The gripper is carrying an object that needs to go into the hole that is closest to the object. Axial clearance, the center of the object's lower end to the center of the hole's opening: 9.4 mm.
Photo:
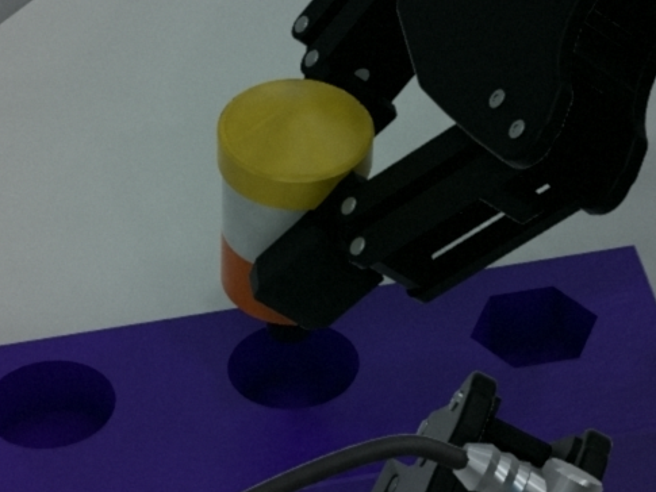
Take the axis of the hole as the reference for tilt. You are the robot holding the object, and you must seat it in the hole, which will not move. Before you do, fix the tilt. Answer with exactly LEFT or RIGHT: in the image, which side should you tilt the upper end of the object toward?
LEFT
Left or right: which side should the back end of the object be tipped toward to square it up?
Left
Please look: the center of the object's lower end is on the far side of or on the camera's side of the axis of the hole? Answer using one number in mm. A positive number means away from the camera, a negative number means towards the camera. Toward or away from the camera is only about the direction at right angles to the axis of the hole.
-0.3
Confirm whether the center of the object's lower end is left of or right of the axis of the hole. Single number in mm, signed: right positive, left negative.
-0.3
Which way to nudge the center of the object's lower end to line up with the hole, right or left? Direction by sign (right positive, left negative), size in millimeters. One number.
0.3
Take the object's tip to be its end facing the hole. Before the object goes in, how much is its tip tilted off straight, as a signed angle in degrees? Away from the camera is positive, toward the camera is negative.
+4°
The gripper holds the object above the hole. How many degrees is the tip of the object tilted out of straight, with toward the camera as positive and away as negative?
-4°
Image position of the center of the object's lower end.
(289, 329)
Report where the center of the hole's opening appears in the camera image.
(293, 365)
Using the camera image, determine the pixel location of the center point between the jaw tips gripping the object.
(264, 243)
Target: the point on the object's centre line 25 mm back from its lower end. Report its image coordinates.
(292, 235)
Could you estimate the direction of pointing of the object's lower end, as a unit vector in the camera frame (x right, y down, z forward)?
[-0.02, 0.74, 0.68]
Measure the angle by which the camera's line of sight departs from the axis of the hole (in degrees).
49
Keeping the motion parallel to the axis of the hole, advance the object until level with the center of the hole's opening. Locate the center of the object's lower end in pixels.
(292, 366)
